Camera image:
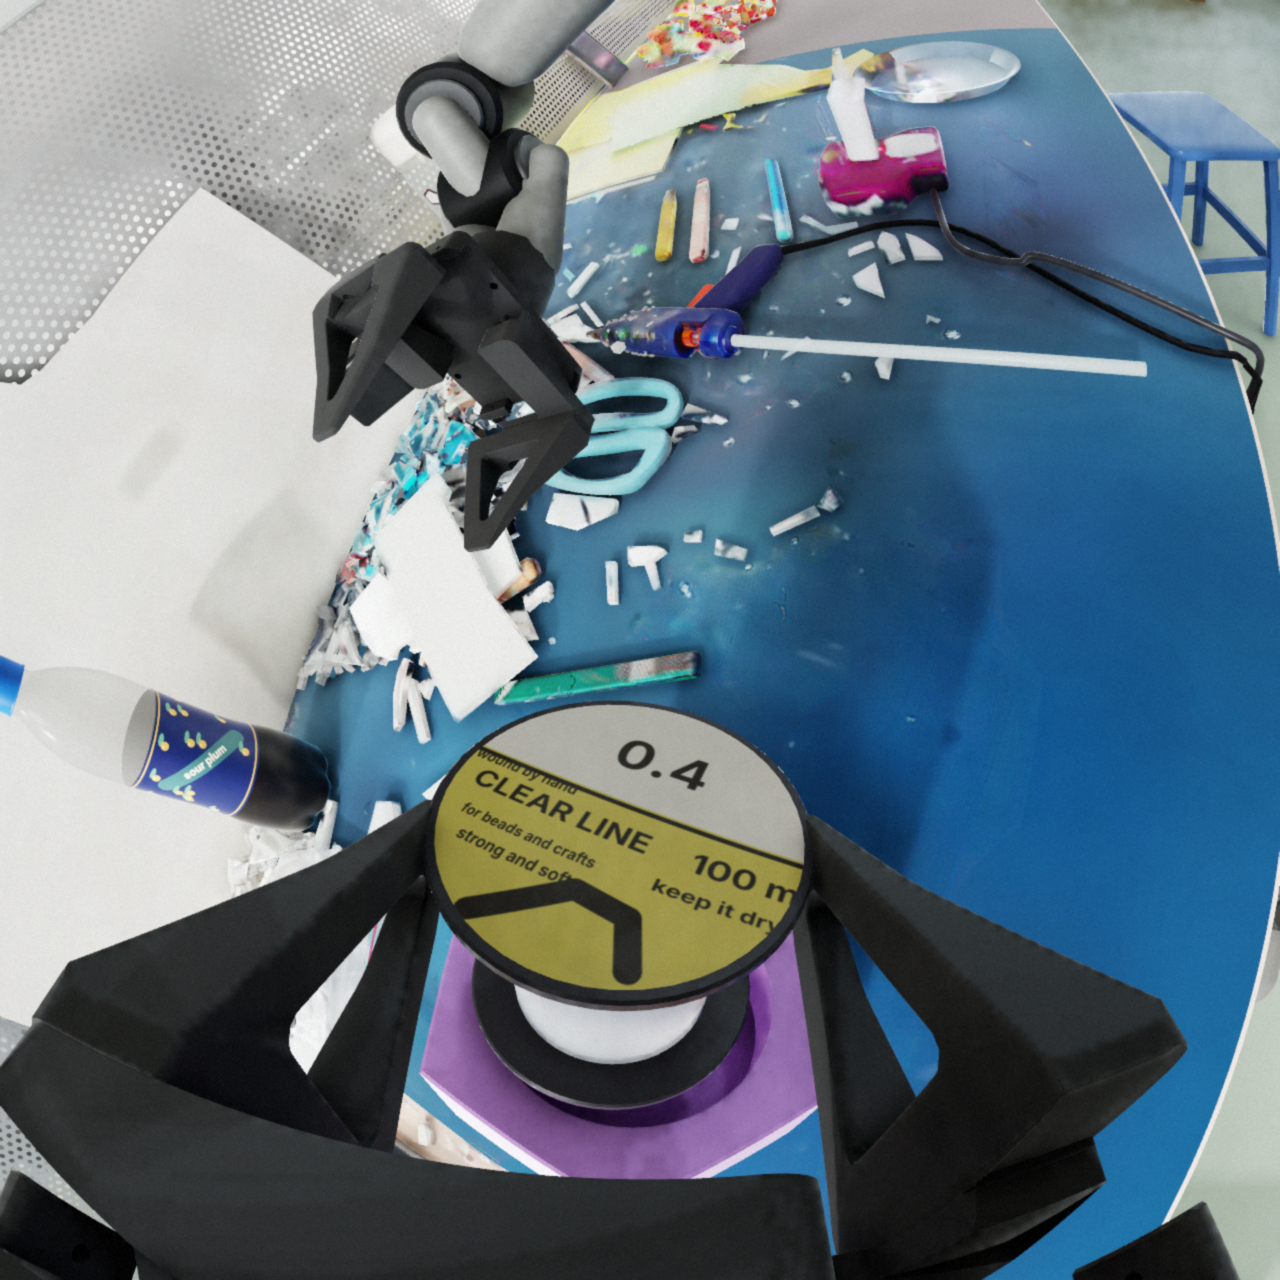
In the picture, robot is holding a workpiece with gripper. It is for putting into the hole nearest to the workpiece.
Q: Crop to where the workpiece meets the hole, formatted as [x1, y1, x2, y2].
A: [370, 580, 1010, 1220]
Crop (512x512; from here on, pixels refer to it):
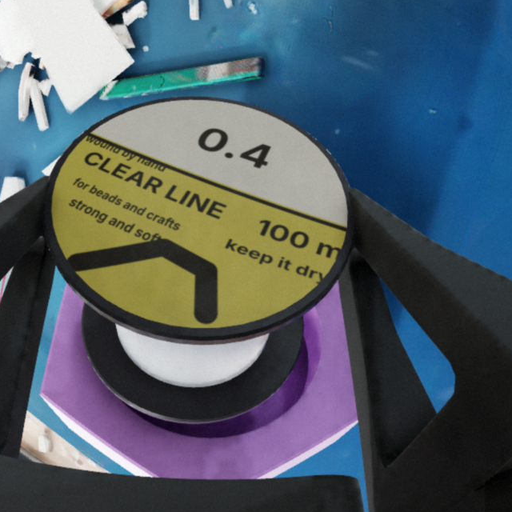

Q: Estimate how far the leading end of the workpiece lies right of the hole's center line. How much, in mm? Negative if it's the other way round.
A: -5.3

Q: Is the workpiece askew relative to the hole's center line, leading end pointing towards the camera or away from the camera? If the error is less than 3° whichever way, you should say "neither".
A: neither

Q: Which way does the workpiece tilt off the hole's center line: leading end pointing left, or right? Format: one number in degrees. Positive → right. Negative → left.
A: -1
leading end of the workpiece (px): x=192, y=321
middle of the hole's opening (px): x=209, y=331
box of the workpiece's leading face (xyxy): [83, 235, 301, 424]
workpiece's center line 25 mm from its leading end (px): x=195, y=282
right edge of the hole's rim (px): x=321, y=331
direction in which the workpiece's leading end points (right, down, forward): [-0.06, 0.84, 0.54]
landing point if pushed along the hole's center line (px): x=192, y=330
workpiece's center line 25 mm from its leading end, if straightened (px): x=193, y=283
